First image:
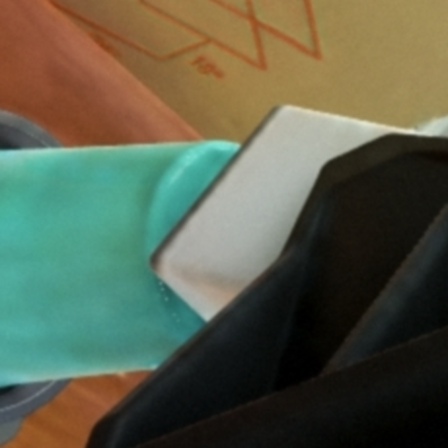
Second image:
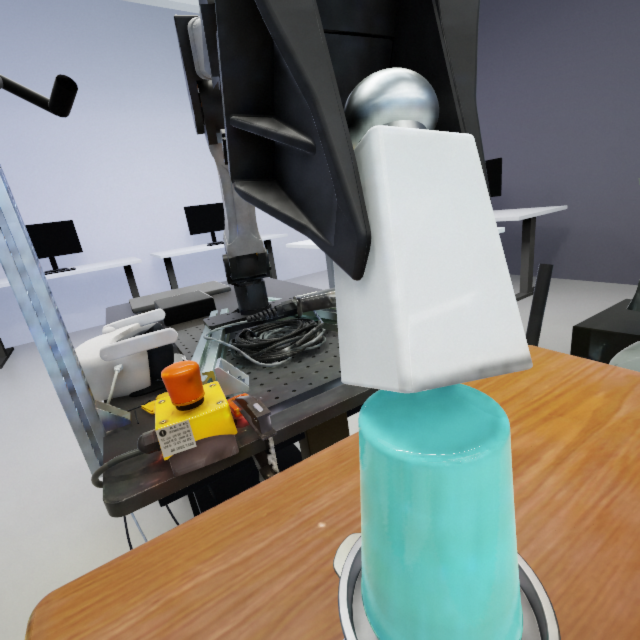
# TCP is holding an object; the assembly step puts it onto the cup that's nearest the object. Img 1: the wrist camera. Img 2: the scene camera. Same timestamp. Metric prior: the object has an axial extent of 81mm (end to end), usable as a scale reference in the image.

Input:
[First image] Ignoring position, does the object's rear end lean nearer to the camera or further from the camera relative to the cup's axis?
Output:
Nearer
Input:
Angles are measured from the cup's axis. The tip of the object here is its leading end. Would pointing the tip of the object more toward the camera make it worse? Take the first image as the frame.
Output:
No
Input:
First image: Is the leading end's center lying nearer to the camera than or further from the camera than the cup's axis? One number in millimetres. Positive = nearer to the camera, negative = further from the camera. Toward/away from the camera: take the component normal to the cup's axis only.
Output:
0
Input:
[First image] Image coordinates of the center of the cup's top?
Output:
[234, 249]
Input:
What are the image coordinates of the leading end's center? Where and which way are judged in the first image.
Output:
[278, 247]
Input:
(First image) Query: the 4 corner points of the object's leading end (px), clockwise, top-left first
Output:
[277, 98], [397, 233], [279, 391], [141, 262]
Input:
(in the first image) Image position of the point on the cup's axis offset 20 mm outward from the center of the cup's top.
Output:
[325, 242]
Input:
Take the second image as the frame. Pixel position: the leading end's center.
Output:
[427, 377]
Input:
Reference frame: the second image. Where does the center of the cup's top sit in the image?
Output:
[429, 410]
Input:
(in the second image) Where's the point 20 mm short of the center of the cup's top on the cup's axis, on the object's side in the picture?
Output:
[426, 341]
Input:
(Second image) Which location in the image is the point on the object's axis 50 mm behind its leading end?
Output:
[399, 191]
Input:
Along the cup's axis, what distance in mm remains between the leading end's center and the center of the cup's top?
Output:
10 mm
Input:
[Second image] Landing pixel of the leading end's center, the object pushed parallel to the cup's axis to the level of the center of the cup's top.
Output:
[428, 410]
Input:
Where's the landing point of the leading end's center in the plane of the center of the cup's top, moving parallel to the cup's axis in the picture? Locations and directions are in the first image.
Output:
[234, 250]
